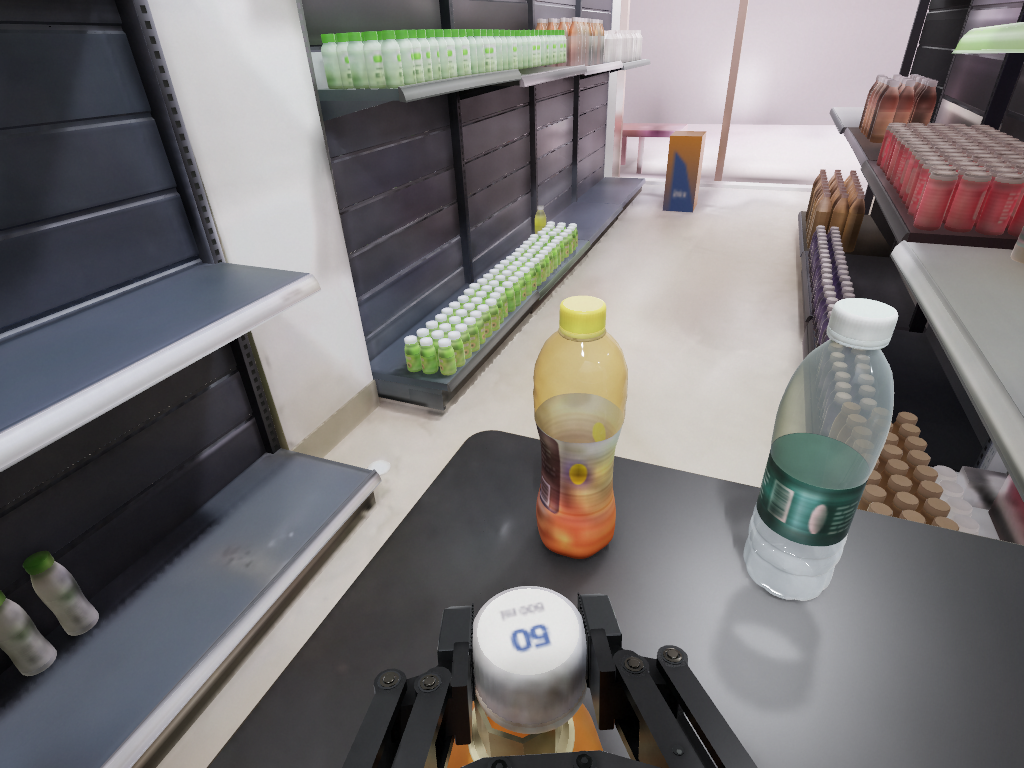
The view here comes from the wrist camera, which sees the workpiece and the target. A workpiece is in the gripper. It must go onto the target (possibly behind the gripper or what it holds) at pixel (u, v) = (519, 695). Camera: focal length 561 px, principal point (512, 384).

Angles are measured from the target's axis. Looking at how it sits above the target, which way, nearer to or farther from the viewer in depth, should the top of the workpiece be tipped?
Toward the viewer
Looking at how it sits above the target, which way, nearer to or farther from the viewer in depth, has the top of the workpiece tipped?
Away from the viewer
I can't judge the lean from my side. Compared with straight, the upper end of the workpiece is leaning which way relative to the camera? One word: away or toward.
away
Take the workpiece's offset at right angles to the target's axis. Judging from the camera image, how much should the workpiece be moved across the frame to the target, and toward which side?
4 mm toward the left
